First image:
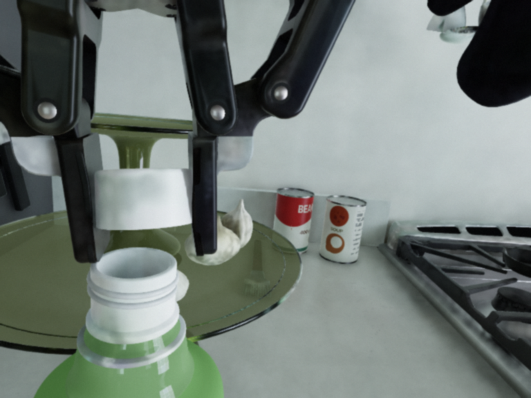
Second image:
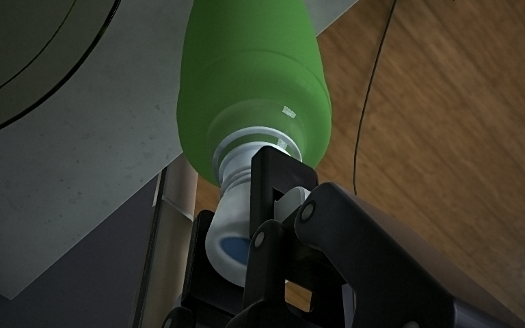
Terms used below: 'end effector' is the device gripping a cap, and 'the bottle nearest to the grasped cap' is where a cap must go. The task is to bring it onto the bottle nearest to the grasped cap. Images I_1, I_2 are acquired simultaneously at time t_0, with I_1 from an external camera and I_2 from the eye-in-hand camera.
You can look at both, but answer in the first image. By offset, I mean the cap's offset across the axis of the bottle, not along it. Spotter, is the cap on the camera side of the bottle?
No

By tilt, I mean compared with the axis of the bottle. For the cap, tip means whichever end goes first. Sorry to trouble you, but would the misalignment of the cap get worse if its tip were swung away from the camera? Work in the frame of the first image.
No

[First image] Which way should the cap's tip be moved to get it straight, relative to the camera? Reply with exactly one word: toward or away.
away

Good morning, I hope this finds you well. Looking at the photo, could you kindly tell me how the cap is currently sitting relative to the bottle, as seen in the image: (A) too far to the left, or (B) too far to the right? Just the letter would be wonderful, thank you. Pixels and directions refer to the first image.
B

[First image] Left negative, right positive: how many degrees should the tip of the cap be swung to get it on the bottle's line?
-3.2°

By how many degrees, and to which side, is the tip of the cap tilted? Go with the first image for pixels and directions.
3.2° to the right
